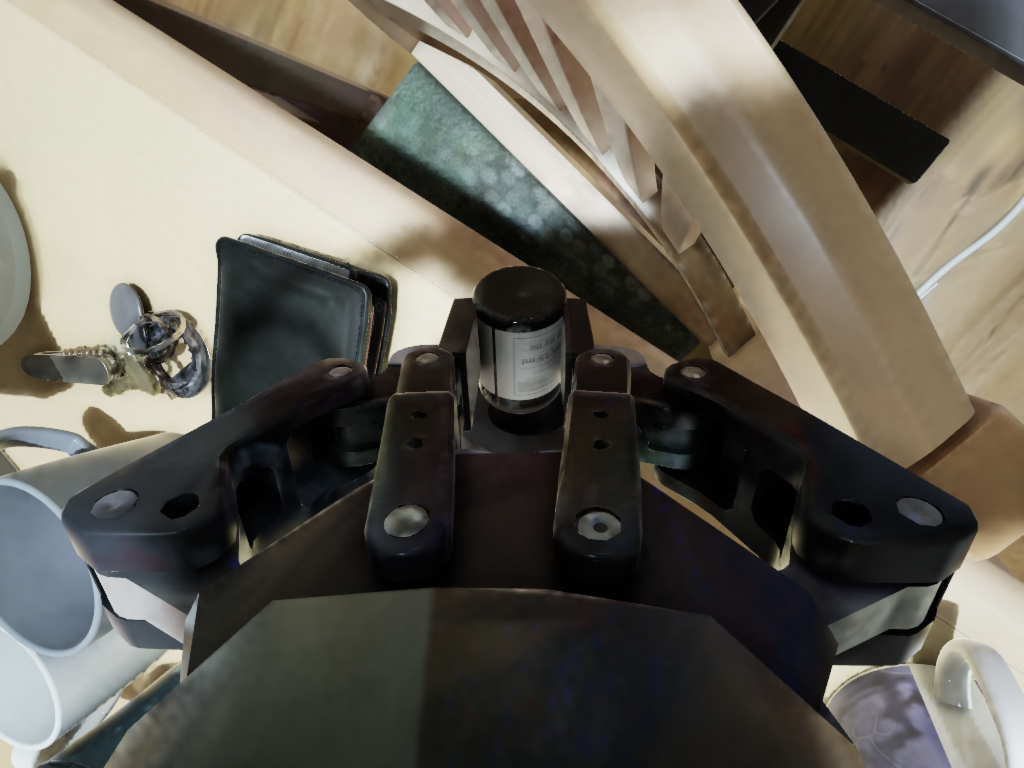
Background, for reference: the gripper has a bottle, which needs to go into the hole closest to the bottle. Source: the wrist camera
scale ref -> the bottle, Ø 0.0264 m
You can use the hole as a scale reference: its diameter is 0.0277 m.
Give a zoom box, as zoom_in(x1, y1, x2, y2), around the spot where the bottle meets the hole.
zoom_in(360, 200, 640, 480)
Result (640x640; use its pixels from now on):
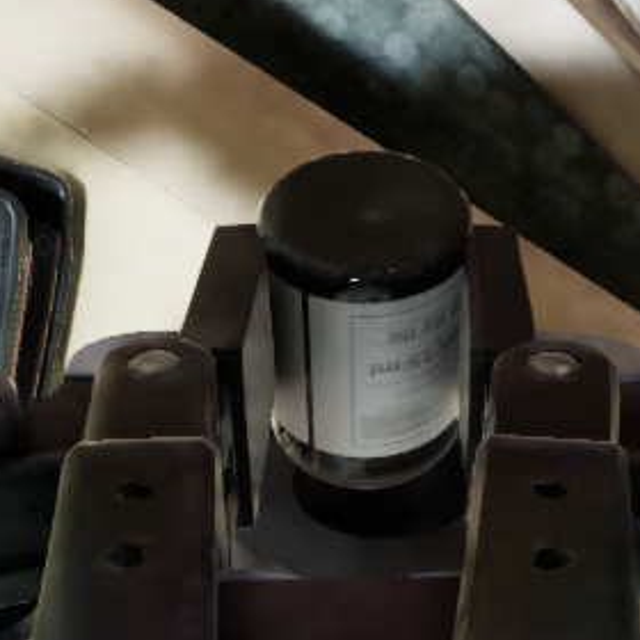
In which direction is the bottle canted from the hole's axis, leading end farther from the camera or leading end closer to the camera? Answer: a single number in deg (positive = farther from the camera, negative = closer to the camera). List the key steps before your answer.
If it were straight, the bottle would be seen about 54° from end-on
It's seen about 42° from end-on
Its rear end leans 54 - 42 = 12° closer to the camera, so its leading end points farther from the camera
Answer: 12
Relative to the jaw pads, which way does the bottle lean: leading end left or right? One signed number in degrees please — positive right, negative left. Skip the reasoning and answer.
-1
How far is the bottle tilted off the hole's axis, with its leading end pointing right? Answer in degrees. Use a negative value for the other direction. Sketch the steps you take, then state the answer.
Leading end at [365, 466]
30 mm back along its center line: [364, 308]
If it were straight, that would be at [353, 281]
The difference has a component of 9.7 px right
At about 7.74 px/mm, that's 9.7 / 7.74 = 1.3 mm
Its rear end leans asin(1.3 / 30) = 2° that way, so its leading end points left
Answer: -2
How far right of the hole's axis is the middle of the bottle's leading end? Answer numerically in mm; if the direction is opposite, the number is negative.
-3.1
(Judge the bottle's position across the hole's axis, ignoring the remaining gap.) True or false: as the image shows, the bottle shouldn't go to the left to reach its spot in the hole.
True
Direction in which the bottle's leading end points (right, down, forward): [0.01, 0.70, 0.72]
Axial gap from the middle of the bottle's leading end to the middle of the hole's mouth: 2.4 mm
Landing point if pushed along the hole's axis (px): [366, 479]
